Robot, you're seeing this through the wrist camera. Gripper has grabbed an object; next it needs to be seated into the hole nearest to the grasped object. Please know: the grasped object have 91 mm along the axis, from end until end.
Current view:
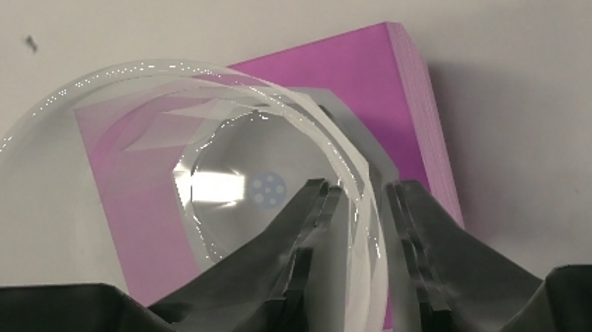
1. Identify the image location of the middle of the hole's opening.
(283, 199)

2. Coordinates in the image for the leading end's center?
(268, 189)

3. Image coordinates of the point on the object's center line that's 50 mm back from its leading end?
(226, 227)

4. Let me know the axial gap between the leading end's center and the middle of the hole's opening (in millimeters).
29.8 mm

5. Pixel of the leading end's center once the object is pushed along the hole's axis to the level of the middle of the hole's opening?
(294, 171)

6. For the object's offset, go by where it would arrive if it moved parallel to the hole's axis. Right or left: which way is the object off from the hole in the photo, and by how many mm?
Right, 4.3 mm

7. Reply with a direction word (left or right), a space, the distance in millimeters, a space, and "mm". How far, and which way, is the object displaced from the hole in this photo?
right 4.3 mm

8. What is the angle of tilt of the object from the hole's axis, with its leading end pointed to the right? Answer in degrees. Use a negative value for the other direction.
-6

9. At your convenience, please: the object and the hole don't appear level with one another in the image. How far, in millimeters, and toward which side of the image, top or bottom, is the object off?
Toward the top, 10.6 mm

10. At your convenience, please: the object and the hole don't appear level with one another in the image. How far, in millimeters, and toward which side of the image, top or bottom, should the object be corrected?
Toward the bottom, 10.6 mm

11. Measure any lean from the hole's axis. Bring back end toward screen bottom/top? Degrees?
Toward screen bottom, 2°

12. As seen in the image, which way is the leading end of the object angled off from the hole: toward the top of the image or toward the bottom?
bottom

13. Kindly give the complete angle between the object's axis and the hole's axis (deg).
6 degrees
